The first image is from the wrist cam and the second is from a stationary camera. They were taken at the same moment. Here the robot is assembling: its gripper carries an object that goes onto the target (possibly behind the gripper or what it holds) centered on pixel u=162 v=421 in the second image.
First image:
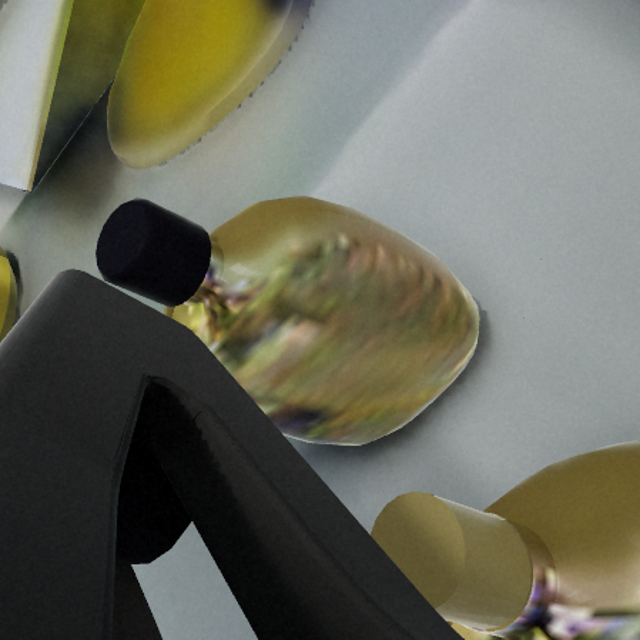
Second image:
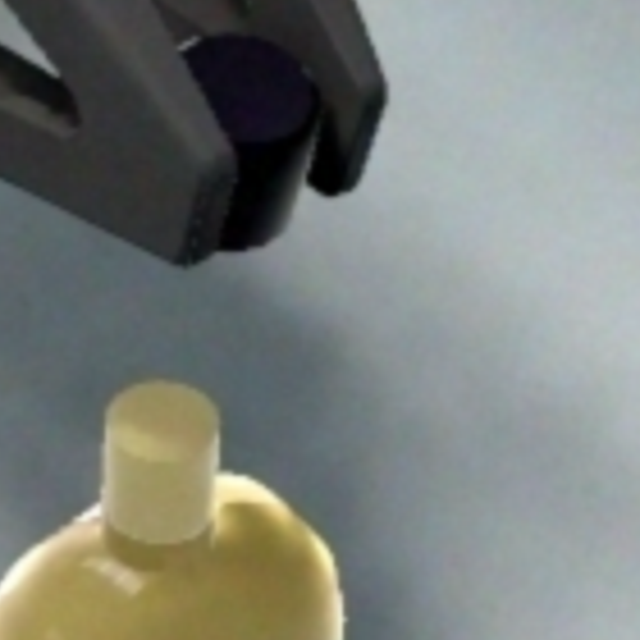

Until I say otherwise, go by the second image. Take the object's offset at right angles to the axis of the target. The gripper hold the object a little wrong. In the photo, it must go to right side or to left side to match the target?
Left side

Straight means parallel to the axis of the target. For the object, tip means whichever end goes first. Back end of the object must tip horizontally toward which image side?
Left

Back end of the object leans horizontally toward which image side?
Right

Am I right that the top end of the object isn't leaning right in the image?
No

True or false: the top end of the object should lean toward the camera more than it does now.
False

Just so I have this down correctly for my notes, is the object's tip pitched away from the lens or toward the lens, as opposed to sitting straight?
Away

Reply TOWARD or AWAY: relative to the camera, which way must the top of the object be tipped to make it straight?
AWAY
